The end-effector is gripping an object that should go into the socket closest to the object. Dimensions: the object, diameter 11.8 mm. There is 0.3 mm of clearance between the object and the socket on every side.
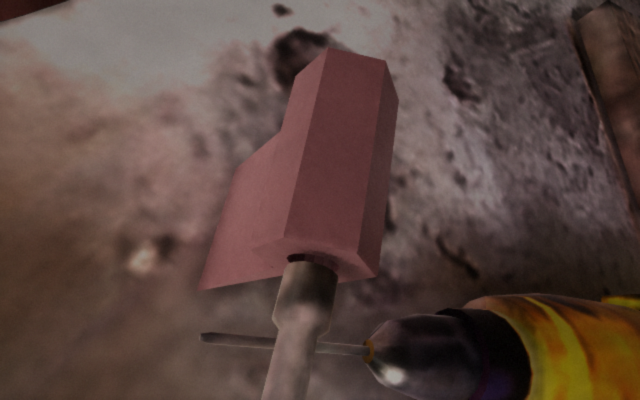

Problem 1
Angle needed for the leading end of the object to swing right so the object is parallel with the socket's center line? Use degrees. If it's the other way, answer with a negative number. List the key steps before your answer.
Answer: Leading end at x=311, y=274
20 mm back along its center line: x=290, y=369
If it were straight, that would be at x=292, y=372
The difference has a component of 2.7 px left
At about 5.16 px/mm, that's 2.7 / 5.16 = 0.5 mm
Its back end leans asin(0.5 / 20) = 1° that way, so its leading end points right
So: -1
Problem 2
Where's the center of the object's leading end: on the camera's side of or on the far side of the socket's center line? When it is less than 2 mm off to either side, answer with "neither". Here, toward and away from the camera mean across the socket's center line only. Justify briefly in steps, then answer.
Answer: Leading end at x=311, y=274, socket at x=313, y=263
Gap along the axis ≈ 4.0 mm
Pushed straight in, it lands at x=315, y=257
Its miss has a component of 6.2 px towards the camera
Scale that way ≈ 1.34 px/mm
Offset = 6.2 / 1.34 = 4.6 mm
So: Camera's side
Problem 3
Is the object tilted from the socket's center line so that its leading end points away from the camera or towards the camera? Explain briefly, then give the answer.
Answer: If it were straight, the object would be seen about 74° from end-on
It's seen about 66° from end-on
Its back end leans 74 - 66 = 8° towards the camera, so its leading end points away from the camera
So: Away
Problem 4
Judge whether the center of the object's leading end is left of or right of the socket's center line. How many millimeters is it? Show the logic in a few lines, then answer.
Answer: Leading end at x=311, y=274, socket at x=313, y=263
Gap along the axis ≈ 4.0 mm
Pushed straight in, it lands at x=315, y=257
Its miss has a component of 0.7 px right
Scale that way ≈ 4.38 px/mm
Offset = 0.7 / 4.38 = 0.2 mm
So: Right, 0.2 mm
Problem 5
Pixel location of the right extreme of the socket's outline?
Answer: x=339, y=268
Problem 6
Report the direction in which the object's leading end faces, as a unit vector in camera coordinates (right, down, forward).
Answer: [0.19, -0.80, 0.57]
